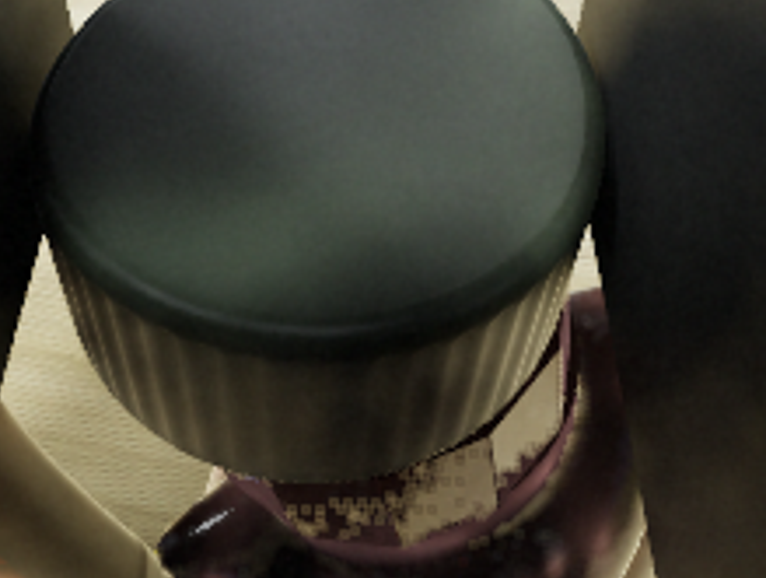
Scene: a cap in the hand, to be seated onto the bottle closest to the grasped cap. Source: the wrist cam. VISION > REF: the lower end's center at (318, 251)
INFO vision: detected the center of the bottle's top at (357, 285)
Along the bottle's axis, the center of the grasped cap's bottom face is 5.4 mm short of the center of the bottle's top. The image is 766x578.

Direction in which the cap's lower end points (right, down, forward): [-0.01, 0.66, 0.75]
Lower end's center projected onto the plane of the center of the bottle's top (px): (330, 287)
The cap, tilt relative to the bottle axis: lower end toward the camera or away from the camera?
Away
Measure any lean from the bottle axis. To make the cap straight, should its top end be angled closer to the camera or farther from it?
It should be angled farther from the camera.
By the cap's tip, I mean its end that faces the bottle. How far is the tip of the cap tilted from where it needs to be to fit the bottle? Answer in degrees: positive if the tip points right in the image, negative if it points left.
-8°
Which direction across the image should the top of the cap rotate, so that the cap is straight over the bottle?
Left
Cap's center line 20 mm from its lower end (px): (312, 89)
